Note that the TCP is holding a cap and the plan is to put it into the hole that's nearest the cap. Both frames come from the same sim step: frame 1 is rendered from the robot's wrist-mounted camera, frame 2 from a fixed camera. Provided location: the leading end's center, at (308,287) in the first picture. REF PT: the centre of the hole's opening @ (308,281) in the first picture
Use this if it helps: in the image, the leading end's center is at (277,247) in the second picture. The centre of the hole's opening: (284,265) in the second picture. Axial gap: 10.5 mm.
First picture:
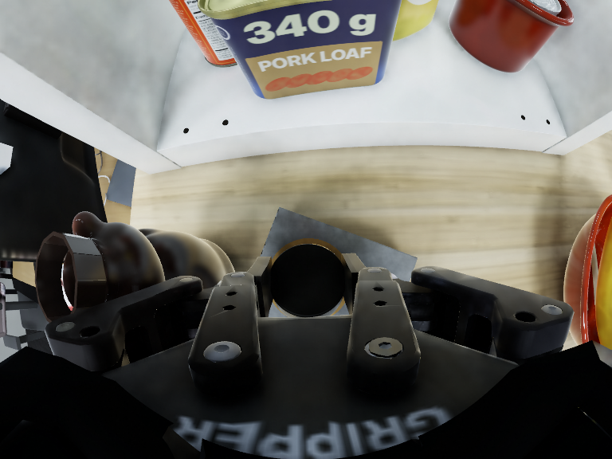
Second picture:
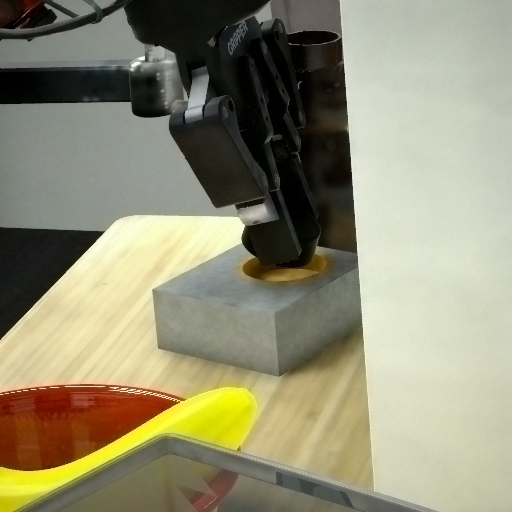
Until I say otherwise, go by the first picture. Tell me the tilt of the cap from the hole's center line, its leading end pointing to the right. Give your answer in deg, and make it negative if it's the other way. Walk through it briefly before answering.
Leading end at (308,287)
10 mm back along its center line: (307,282)
If it were straight, that would be at (306,289)
The difference has a component of 1.4 px to the right
At about 1.96 px/mm, that's 1.4 / 1.96 = 0.7 mm
Its rear end leans asin(0.7 / 10) = 4° that way, so its leading end points to the left
Answer: -4

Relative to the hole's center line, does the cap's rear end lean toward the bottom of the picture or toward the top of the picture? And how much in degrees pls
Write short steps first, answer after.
Leading end at (308,287)
10 mm back along its center line: (307,282)
If it were straight, that would be at (306,289)
The difference has a component of 7.2 px toward the top of the picture
At about 1.95 px/mm, that's 7.2 / 1.95 = 3.7 mm
Its rear end leans asin(3.7 / 10) = 22° that way, so its leading end points toward the bottom of the picture
Answer: up, 22°

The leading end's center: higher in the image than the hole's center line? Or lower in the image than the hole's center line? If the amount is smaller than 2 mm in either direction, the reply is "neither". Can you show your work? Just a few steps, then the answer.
Leading end at (308,287), hole at (308,281)
Gap along the axis ≈ 10.5 mm
Pushed straight in, it lands at (309,285)
Its miss has a component of 4.9 px toward the bottom of the picture
Scale that way ≈ 1.7 px/mm
Offset = 4.9 / 1.7 = 2.9 mm
Answer: lower
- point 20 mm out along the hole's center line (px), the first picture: (304,283)
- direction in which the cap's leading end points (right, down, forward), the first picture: [0.03, 0.48, 0.88]
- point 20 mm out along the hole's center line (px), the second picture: (281,229)
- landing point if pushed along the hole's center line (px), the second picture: (278,266)

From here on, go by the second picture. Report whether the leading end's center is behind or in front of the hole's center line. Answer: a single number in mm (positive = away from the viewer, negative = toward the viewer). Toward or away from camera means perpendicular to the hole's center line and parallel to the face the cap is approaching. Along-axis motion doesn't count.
0.0

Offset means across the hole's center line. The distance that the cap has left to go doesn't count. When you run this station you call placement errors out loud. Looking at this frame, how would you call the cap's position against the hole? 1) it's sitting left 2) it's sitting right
1

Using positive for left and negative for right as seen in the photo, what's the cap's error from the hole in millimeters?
+3.0 mm
